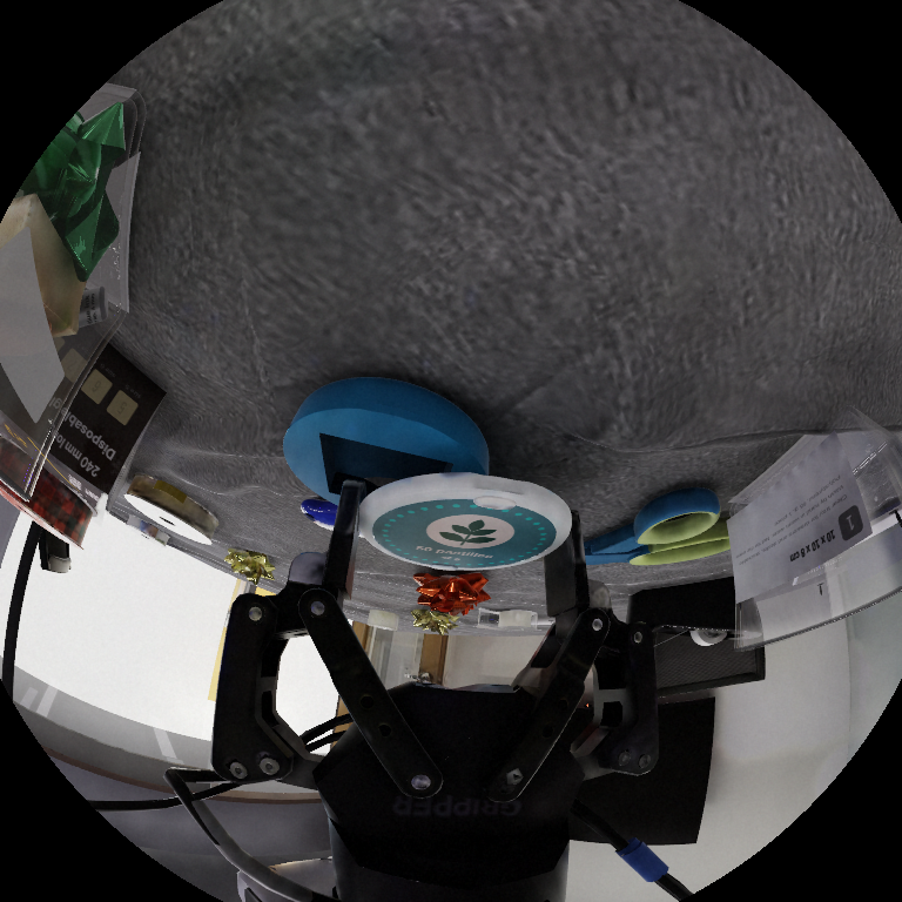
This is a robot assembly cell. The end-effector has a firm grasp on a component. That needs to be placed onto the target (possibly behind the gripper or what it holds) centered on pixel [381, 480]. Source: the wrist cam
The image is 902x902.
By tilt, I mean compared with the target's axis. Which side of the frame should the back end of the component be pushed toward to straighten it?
Left

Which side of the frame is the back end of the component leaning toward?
Right

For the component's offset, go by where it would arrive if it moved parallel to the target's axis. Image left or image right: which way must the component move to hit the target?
Image left

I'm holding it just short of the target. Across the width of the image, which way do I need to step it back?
To the left.

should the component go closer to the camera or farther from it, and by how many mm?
closer to the camera, 5 mm

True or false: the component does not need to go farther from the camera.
True
